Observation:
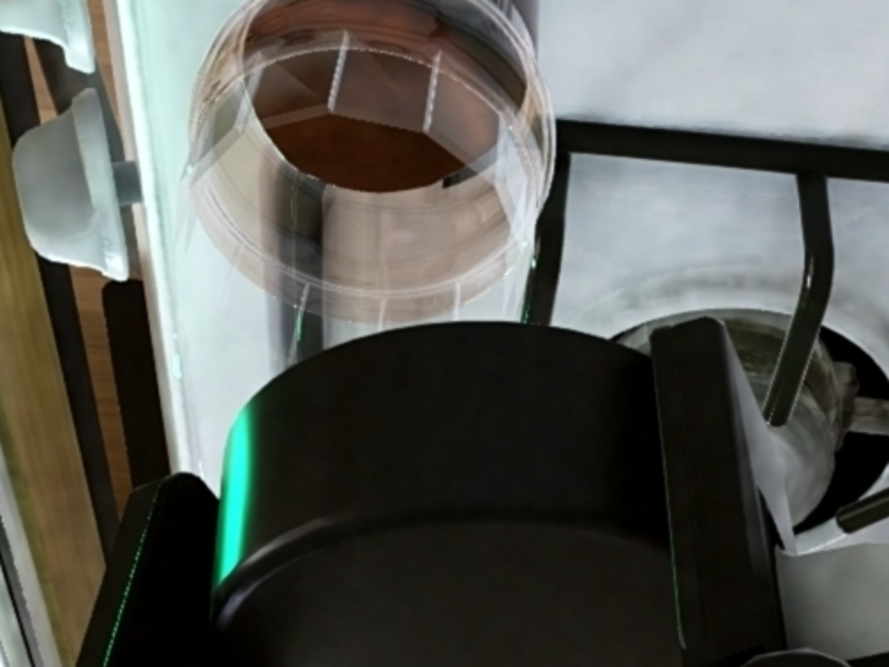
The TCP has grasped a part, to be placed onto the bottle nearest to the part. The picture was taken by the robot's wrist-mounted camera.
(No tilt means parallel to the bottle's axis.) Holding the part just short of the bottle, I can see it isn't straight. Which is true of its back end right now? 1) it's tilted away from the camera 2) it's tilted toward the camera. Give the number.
1
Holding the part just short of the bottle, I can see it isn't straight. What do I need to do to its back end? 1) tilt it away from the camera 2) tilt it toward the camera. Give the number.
2
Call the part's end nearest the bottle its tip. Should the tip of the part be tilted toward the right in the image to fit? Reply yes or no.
yes
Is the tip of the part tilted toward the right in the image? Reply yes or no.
no
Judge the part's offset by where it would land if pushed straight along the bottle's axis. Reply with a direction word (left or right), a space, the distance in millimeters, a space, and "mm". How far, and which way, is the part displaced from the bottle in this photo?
right 17 mm
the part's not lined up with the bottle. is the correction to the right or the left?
to the left
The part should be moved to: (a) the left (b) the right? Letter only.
a
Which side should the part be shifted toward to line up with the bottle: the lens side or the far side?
the far side
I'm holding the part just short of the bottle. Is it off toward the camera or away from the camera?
It's off toward the camera.
